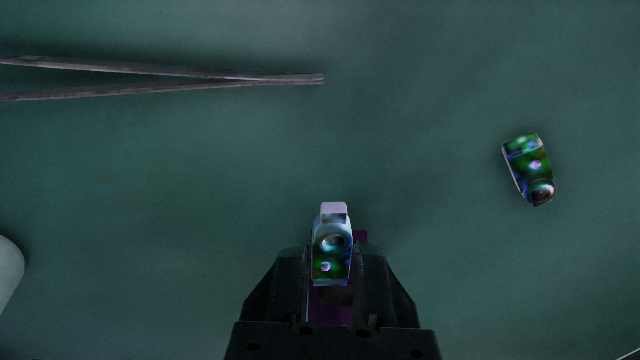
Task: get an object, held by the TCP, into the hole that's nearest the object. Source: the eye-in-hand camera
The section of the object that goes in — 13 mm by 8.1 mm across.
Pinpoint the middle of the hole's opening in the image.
(341, 293)
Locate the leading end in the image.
(329, 277)
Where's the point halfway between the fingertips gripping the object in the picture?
(331, 249)
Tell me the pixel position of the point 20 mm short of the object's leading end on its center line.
(332, 238)
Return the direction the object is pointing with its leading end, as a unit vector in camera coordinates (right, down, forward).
[-0.04, 0.76, 0.65]
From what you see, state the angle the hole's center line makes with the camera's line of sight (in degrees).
37
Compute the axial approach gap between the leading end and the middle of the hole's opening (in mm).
9.5
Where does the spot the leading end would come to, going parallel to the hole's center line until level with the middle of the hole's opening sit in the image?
(328, 293)
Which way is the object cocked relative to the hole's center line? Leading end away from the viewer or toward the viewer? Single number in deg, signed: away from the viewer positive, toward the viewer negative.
1
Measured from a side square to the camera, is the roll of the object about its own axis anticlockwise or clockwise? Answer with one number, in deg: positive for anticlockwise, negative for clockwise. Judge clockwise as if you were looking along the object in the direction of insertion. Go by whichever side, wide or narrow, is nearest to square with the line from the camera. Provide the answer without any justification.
7
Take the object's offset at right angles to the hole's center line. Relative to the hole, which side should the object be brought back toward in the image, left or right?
Right
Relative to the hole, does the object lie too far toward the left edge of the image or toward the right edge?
It lies too far toward the left edge.
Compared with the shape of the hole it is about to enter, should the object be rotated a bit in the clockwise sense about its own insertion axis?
Yes
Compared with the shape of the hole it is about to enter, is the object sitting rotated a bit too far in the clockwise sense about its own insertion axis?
No
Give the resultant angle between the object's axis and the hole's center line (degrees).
1
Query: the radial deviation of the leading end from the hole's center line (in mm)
4.6
